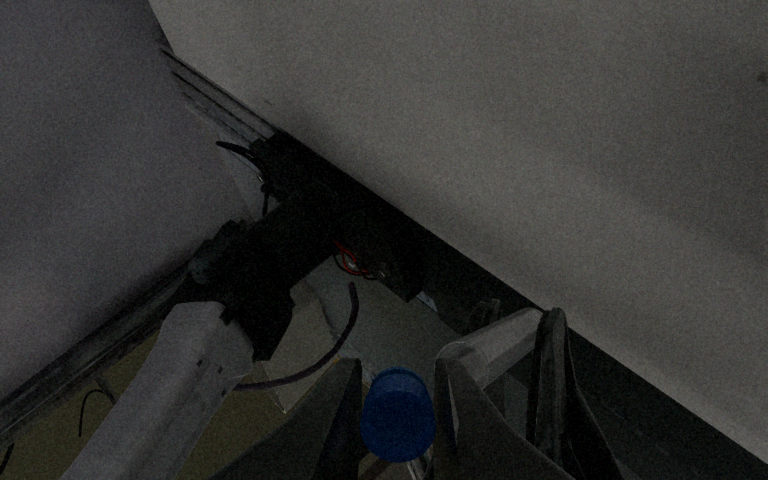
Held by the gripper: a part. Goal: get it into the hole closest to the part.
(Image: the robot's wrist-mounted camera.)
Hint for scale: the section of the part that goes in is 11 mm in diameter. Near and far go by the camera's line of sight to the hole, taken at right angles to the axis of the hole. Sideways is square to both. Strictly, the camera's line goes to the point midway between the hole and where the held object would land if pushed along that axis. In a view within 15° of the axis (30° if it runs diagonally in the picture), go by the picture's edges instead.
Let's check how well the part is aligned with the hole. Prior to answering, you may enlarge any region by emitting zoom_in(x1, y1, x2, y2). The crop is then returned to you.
zoom_in(310, 220, 570, 480)
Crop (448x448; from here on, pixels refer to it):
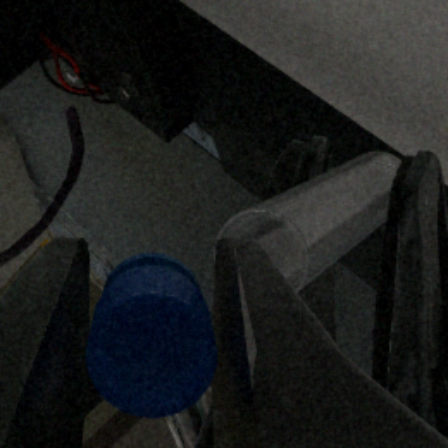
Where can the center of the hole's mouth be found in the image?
[260, 257]
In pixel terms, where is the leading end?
[151, 295]
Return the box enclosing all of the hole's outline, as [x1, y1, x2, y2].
[217, 211, 305, 303]
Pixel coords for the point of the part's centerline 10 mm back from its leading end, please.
[151, 330]
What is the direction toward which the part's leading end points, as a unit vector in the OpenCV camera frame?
[0.02, -0.16, 0.99]
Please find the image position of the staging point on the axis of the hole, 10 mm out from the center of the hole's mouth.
[236, 272]
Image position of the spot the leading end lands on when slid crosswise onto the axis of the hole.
[209, 289]
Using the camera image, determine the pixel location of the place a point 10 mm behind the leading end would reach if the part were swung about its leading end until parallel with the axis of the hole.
[116, 315]
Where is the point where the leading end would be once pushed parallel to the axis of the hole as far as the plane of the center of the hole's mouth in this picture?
[209, 263]
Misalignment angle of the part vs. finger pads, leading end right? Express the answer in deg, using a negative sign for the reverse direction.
-1
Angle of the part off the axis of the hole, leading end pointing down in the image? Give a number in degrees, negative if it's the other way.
-18
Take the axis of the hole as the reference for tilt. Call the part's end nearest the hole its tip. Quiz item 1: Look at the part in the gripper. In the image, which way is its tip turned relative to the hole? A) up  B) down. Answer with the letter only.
A
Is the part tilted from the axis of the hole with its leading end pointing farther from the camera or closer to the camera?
farther
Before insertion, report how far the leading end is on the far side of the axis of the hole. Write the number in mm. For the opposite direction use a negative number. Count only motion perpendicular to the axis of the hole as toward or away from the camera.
6
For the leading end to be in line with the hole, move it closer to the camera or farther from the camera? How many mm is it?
6 mm closer
